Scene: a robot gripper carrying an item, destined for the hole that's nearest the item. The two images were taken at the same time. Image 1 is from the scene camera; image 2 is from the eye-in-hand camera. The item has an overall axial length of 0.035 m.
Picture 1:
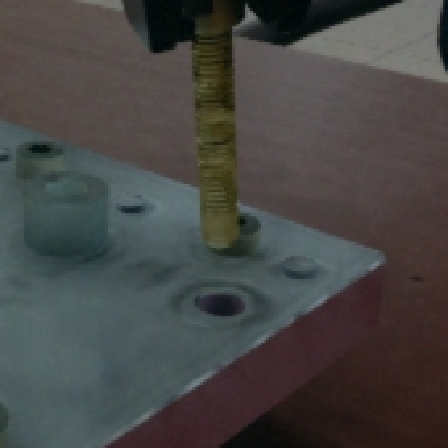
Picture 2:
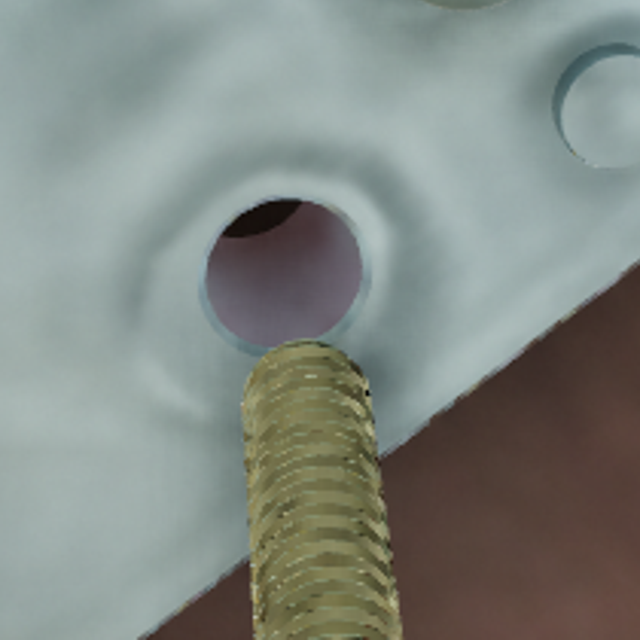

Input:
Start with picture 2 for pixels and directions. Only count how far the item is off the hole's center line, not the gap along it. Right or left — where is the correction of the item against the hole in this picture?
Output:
Right
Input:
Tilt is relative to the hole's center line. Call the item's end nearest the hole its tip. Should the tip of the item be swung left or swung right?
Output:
It should be swung left.
